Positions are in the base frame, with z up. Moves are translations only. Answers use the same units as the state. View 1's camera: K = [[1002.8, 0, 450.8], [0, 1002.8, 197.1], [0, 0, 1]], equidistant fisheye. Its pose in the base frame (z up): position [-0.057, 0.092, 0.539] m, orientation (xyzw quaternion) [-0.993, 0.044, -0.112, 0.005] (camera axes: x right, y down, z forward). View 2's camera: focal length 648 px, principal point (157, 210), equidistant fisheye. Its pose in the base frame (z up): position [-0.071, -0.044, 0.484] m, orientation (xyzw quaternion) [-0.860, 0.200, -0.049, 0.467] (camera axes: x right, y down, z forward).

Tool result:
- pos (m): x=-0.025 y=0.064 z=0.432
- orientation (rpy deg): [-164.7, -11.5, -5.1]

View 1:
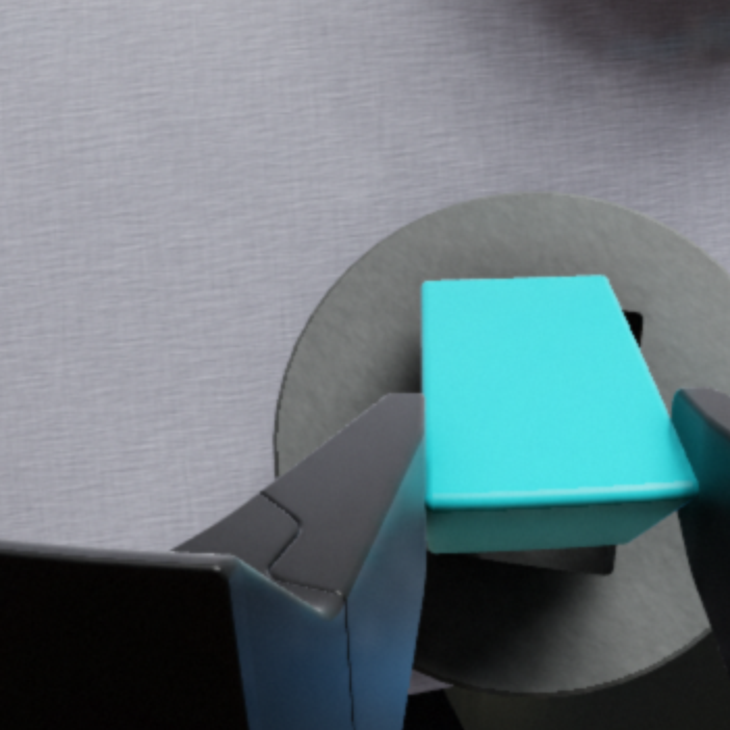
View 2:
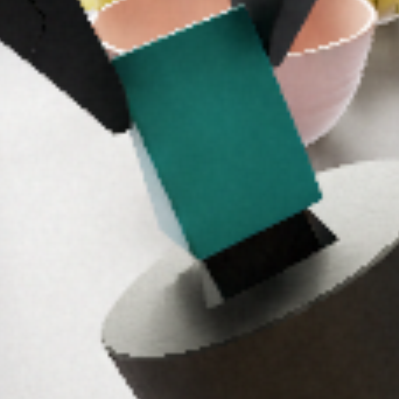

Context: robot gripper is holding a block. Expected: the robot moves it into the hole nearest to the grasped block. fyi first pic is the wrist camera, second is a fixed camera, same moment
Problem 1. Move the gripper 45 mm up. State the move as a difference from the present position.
x=0.000 y=0.000 z=0.045

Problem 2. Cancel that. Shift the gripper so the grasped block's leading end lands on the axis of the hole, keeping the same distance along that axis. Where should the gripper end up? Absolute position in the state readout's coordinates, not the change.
x=-0.023 y=0.063 z=0.433
